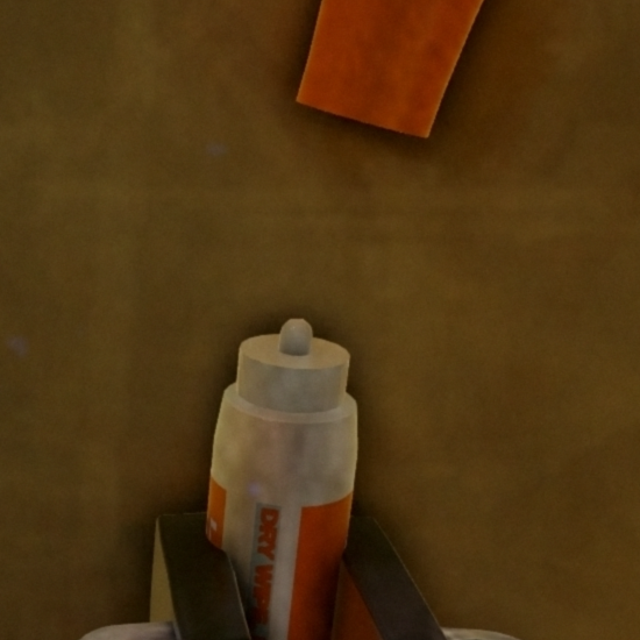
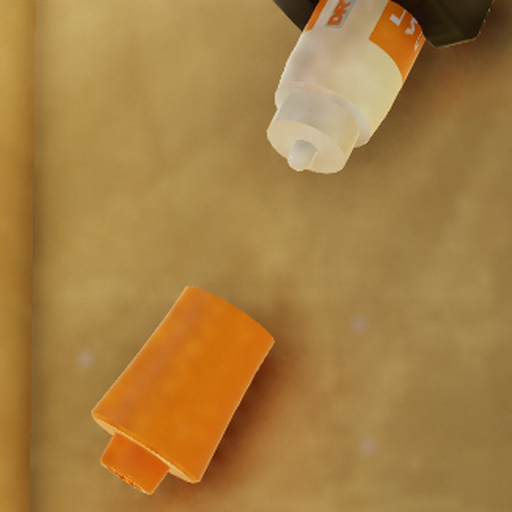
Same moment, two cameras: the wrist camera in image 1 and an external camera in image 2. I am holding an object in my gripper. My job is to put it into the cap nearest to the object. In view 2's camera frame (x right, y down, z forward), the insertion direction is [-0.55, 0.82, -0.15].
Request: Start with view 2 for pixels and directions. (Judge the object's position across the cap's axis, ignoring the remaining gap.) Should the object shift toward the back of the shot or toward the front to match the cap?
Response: Toward the back
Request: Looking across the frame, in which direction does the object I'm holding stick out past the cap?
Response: To the left.
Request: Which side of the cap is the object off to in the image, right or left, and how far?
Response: Left, 3.7 mm
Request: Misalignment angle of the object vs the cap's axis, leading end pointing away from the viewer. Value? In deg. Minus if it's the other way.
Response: -12
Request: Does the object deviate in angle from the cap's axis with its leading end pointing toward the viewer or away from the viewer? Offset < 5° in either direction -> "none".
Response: Toward
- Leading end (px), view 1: [297, 318]
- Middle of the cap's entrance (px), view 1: [361, 118]
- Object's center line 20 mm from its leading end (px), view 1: [281, 476]
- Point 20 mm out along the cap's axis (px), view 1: [307, 285]
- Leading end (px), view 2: [294, 167]
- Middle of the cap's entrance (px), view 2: [229, 314]
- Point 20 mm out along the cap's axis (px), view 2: [301, 204]
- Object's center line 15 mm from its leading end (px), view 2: [336, 89]
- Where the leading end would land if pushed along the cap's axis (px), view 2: [211, 296]
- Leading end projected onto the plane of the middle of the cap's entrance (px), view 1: [362, 121]
